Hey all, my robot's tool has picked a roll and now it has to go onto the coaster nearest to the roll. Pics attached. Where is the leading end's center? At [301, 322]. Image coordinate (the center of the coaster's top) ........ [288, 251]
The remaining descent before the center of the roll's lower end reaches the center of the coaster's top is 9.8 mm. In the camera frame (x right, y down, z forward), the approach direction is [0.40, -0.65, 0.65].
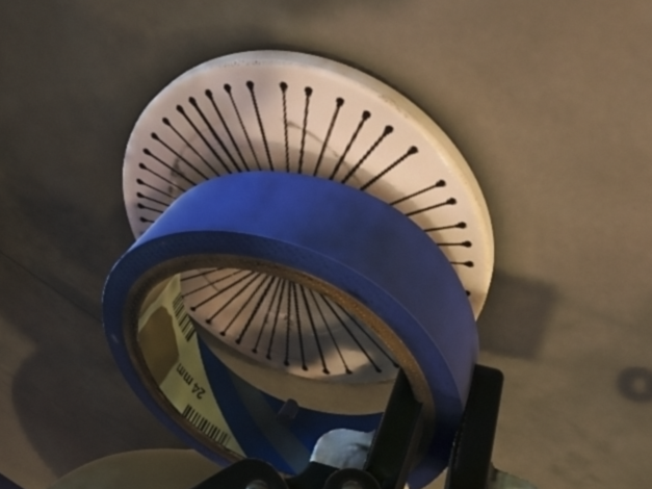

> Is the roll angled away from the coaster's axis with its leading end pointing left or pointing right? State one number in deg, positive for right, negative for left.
-0.4
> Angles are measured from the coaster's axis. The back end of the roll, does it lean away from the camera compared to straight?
No
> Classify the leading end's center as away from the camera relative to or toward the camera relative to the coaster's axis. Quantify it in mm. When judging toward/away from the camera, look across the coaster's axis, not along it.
away, 12 mm
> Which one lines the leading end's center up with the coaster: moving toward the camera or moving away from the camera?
toward
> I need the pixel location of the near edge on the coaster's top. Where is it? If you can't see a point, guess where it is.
[372, 91]
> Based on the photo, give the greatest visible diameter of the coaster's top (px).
395 px
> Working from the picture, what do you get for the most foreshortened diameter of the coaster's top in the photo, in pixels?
290 px
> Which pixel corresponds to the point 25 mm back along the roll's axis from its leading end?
[267, 389]
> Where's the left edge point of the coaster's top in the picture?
[122, 156]
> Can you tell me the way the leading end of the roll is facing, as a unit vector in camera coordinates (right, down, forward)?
[0.38, -0.63, 0.67]
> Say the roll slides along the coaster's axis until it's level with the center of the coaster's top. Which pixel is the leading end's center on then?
[313, 299]
